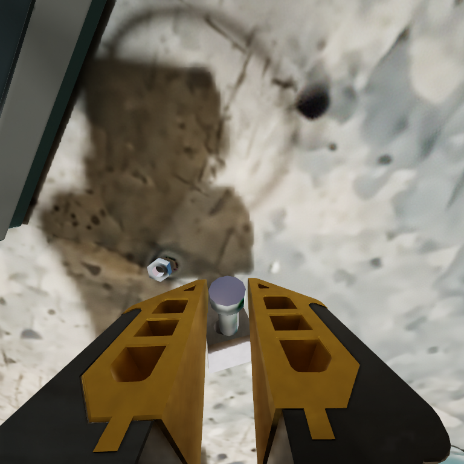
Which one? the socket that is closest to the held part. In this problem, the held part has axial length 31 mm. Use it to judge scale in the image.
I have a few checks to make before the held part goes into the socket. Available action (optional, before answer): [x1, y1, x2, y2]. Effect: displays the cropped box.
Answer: [190, 260, 310, 380]
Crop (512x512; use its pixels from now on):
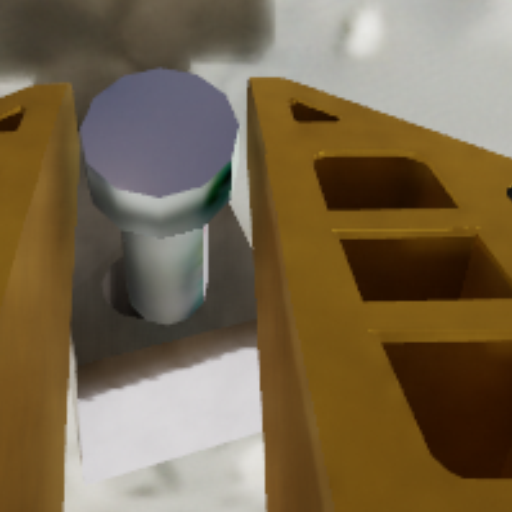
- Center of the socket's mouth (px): [145, 281]
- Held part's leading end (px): [166, 282]
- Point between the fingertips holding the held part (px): [161, 104]
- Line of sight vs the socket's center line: 46°
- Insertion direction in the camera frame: [0.02, 0.97, 0.26]
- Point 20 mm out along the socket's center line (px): [140, 161]
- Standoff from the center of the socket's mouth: 5.0 mm
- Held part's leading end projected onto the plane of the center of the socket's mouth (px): [167, 312]
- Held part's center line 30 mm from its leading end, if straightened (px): [159, 84]
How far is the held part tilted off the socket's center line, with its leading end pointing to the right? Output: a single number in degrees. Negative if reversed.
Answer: 1
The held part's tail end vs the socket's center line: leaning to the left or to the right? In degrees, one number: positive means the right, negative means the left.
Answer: -1
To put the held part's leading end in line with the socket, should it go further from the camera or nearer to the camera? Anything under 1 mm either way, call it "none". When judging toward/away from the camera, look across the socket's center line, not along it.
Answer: Further
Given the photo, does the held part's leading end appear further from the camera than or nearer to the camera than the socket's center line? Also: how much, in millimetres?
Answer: Nearer, 5.6 mm
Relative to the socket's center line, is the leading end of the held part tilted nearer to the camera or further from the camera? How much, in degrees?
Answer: Further, 16°
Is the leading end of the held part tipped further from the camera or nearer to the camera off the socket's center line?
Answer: Further
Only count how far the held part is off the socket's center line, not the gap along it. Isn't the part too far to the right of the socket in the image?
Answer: Yes
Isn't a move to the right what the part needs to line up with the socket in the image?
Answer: No
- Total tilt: 16°
